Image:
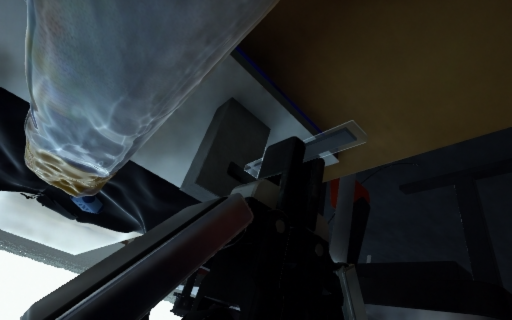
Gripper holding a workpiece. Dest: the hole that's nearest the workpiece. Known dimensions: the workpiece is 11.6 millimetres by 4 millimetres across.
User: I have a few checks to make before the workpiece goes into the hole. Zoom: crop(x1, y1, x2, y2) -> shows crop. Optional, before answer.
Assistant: crop(190, 140, 290, 240)
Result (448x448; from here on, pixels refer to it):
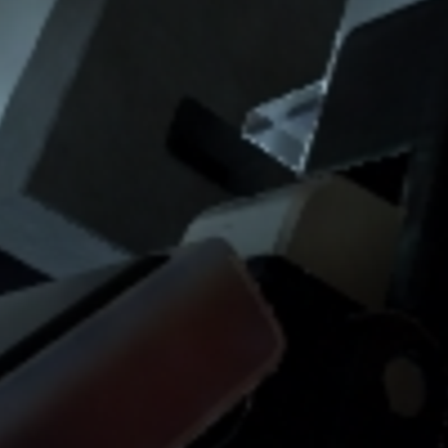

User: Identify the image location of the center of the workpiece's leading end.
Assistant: (275, 144)

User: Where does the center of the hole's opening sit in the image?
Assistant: (219, 151)

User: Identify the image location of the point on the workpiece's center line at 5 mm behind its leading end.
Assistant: (299, 135)

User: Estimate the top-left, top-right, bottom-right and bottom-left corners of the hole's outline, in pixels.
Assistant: (183, 91), (272, 153), (255, 210), (161, 149)

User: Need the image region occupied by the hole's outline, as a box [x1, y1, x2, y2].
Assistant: [161, 91, 272, 210]

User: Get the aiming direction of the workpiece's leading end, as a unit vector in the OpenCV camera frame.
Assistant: [-0.65, 0.27, 0.71]

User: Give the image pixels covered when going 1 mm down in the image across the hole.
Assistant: 7.1

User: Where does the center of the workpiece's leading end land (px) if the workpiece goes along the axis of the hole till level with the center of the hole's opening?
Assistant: (212, 168)

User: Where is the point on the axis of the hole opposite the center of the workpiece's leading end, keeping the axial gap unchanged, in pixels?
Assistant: (282, 126)
